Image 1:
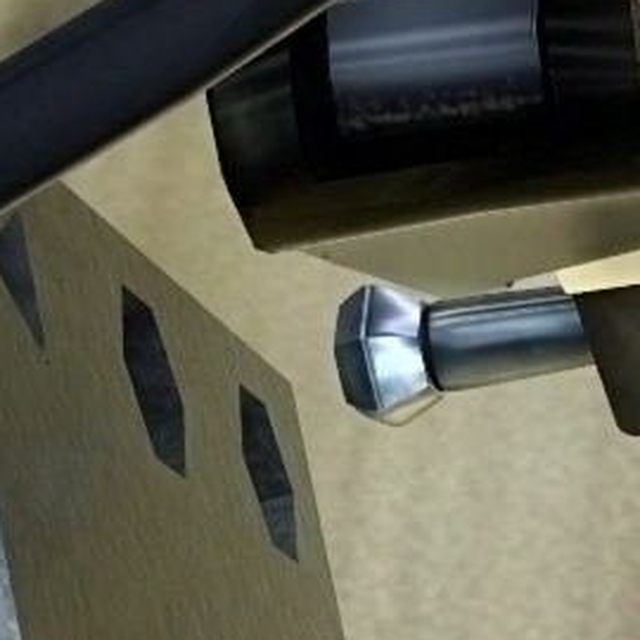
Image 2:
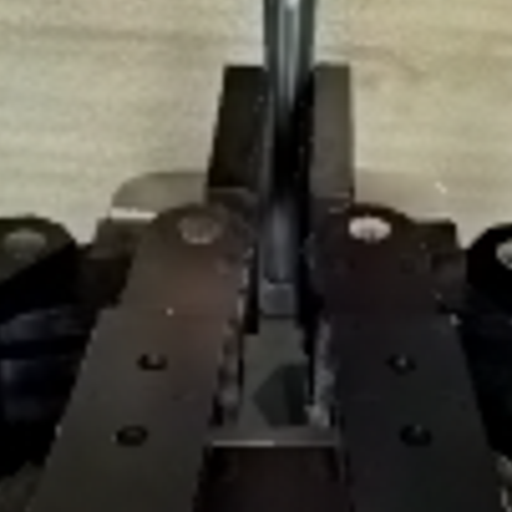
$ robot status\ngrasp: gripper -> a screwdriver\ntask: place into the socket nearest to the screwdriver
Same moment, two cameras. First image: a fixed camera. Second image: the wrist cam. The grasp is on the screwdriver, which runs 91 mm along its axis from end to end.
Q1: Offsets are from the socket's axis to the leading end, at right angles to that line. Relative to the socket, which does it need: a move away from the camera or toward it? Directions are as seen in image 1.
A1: toward

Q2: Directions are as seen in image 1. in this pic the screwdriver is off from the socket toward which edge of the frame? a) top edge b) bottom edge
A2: b

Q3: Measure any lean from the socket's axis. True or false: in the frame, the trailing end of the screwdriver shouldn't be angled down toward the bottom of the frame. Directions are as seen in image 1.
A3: True

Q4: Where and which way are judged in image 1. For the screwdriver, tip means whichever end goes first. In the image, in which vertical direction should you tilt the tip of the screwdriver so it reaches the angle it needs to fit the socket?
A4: Down

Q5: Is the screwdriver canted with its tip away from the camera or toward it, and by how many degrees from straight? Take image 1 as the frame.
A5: Tip away from the camera, 5°
